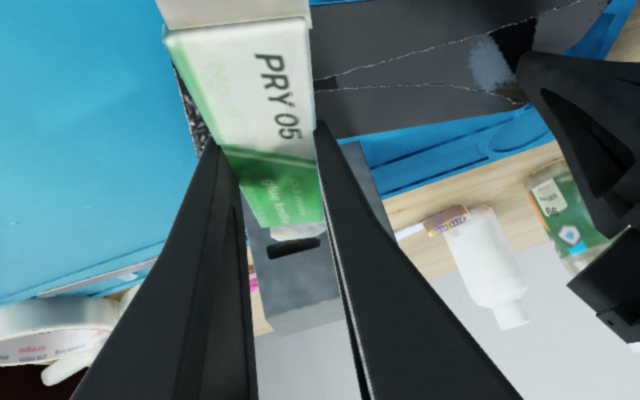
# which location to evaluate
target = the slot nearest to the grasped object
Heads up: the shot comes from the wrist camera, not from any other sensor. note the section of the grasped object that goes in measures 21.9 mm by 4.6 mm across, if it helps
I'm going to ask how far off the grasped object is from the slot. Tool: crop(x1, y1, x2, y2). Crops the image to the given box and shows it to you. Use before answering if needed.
crop(140, 90, 340, 290)
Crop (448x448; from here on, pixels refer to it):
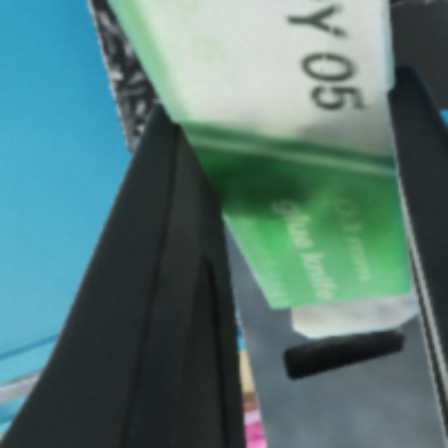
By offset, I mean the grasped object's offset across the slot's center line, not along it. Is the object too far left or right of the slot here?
right
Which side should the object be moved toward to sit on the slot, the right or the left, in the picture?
left
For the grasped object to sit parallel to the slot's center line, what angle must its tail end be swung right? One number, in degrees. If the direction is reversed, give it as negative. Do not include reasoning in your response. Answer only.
0
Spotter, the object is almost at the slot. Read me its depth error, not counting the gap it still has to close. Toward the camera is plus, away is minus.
+6.4 mm
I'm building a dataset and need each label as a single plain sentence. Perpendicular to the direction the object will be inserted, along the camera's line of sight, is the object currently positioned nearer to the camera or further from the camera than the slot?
It is positioned nearer to the camera.
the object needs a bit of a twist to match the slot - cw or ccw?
ccw
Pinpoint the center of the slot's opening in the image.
[345, 349]
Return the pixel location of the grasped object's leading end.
[355, 333]
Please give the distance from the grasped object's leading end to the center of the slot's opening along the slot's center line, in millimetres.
23.6 mm
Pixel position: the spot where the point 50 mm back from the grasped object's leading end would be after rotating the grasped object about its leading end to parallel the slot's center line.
[320, 184]
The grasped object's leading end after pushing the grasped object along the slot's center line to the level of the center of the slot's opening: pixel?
[365, 377]
